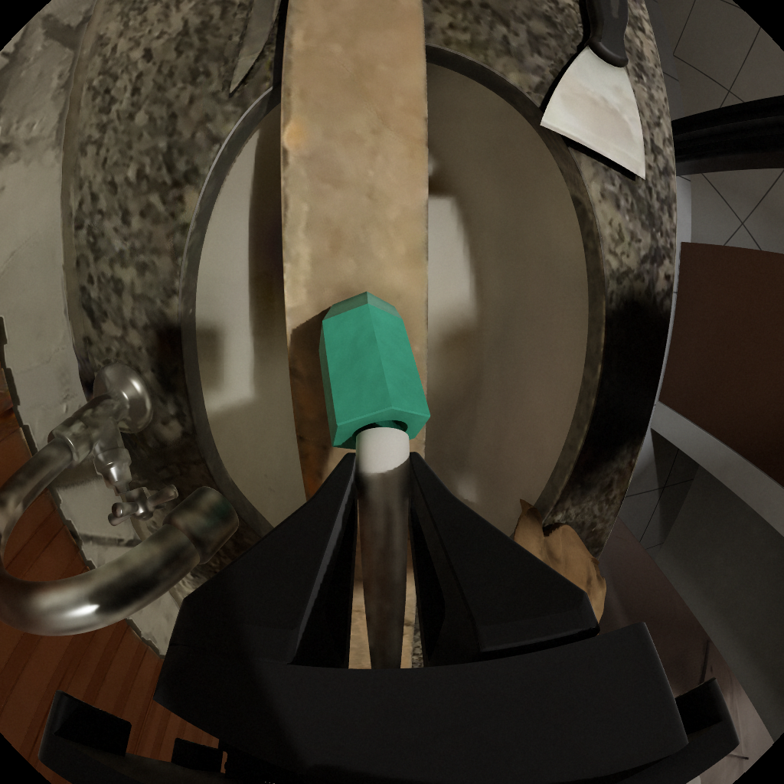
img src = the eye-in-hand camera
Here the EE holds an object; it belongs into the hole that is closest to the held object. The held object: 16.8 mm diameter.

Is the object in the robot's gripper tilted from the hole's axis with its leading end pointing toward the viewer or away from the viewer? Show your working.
If it were straight, the object would be seen about 70° from end-on
It's seen about 66° from end-on
Its rear end leans 70 - 66 = 4° toward the viewer, so its leading end points away from the viewer
Answer: away

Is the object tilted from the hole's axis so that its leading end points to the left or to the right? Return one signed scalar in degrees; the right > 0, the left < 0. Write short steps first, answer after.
Leading end at (382, 438)
50 mm back along its center line: (384, 601)
If it were straight, that would be at (417, 596)
The difference has a component of 32.4 px to the left
At about 3.57 px/mm, that's 32.4 / 3.57 = 9.1 mm
Its rear end leans asin(9.1 / 50) = 10° that way, so its leading end points to the right
Answer: 10

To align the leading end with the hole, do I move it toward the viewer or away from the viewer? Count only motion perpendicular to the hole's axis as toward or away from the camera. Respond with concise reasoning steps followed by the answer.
Leading end at (382, 438), hole at (379, 432)
Gap along the axis ≈ 3.1 mm
Pushed straight in, it lands at (380, 430)
Its miss has a component of 2.5 px toward the viewer
Scale that way ≈ 1.14 px/mm
Offset = 2.5 / 1.14 = 2.2 mm
Answer: away
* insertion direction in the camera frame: [-0.21, -0.86, 0.46]
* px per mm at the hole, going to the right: 3.1
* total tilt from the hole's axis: 11°
